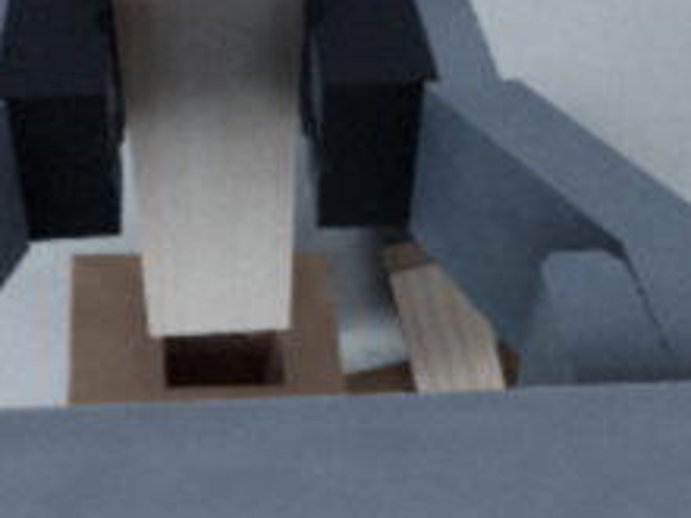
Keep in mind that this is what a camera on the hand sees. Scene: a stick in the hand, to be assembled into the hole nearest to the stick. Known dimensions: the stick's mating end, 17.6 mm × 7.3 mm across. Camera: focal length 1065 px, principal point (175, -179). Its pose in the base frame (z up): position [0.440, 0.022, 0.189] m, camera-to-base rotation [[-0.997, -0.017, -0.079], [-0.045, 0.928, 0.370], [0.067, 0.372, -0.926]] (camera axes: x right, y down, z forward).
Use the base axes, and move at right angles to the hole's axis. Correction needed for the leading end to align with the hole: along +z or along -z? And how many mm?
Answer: -z, 5 mm

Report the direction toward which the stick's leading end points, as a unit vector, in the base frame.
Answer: [-0.10, 0.96, -0.26]

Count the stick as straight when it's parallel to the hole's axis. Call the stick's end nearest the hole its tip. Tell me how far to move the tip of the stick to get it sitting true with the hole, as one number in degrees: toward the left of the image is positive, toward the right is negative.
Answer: 9°

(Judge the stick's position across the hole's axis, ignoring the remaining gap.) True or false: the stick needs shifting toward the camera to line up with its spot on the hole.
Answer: False

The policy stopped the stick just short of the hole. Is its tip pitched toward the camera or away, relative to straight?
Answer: Its tip is pitched toward the camera.

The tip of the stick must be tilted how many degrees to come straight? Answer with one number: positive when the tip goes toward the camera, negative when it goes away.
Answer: -6°

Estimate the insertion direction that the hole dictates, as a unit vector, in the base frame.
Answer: [0.00, 0.91, -0.41]

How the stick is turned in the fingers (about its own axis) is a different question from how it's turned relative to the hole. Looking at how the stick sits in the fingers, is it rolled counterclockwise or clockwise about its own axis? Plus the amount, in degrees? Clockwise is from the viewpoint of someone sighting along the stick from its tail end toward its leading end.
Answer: Counterclockwise, 1°

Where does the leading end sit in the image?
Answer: (218, 306)

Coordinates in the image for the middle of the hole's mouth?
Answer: (223, 357)

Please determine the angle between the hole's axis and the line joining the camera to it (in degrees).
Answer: 19°

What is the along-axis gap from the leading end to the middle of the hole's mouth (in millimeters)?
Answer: 37 mm

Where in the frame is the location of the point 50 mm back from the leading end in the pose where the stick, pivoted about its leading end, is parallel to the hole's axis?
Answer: (269, 108)

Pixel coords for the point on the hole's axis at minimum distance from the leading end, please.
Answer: (252, 262)

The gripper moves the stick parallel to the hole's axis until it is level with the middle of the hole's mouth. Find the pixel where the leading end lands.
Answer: (194, 396)
